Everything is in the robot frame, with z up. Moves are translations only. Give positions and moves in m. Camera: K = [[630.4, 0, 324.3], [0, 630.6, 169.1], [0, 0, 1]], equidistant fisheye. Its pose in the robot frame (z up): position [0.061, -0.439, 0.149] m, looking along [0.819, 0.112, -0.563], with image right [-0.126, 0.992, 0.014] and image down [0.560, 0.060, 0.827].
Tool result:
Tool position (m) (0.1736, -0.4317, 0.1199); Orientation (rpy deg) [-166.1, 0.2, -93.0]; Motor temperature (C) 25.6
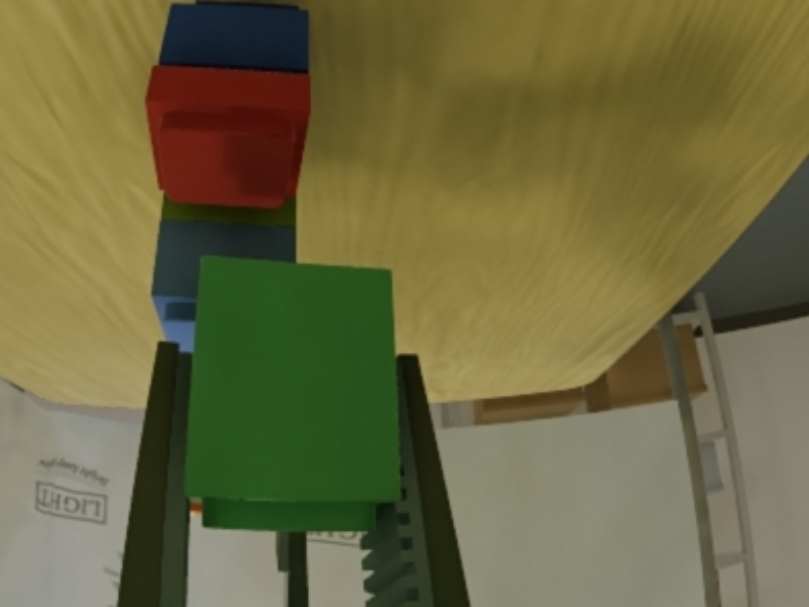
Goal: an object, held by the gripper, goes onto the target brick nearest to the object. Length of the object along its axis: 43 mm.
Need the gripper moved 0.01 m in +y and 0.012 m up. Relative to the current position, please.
(0.0000, 0.0100, 0.0120)
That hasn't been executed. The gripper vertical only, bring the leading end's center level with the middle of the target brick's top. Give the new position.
(0.1736, -0.4317, 0.0938)
